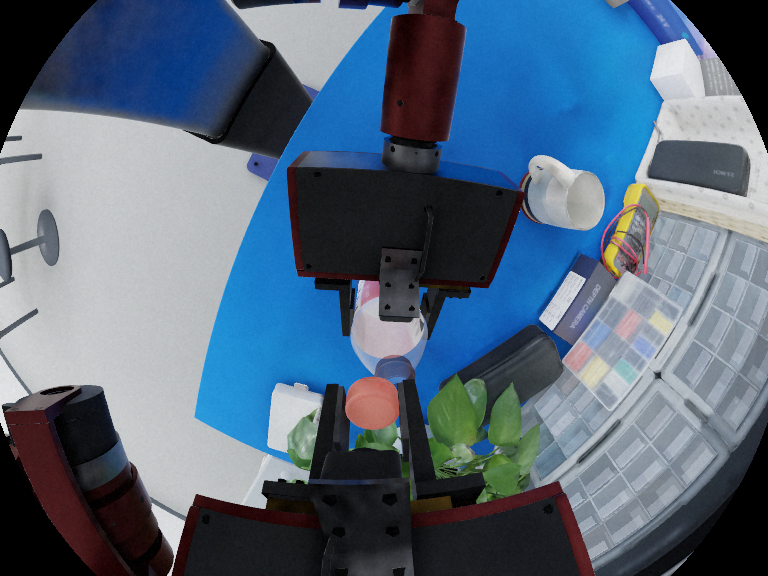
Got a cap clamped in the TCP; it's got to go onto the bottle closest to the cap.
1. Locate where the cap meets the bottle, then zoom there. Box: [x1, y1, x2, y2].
[320, 320, 460, 460]
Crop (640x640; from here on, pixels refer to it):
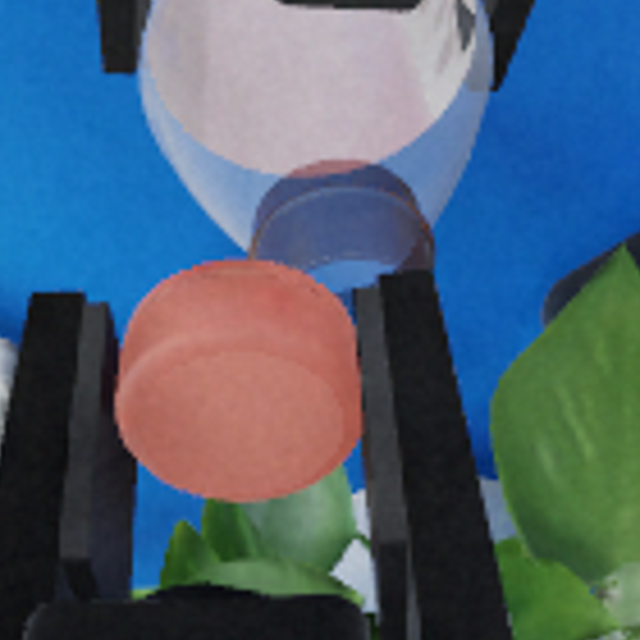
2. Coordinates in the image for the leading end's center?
(240,347)
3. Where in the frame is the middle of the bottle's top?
(349,320)
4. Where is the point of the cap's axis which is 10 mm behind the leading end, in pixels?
(240,400)
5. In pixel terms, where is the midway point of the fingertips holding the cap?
(239,362)
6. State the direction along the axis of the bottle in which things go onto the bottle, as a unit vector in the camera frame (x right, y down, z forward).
[-0.04, -0.35, 0.94]
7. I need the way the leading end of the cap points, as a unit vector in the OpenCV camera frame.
[-0.03, -0.32, 0.95]
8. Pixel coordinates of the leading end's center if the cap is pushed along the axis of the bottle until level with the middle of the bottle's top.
(239,273)
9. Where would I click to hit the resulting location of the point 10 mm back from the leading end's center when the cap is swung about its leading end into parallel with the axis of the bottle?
(241,401)
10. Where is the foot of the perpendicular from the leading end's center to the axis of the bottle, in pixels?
(359,394)
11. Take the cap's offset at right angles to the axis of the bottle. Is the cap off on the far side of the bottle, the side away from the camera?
No
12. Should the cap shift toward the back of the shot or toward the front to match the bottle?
Toward the back
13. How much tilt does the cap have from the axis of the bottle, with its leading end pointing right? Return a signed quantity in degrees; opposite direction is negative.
0
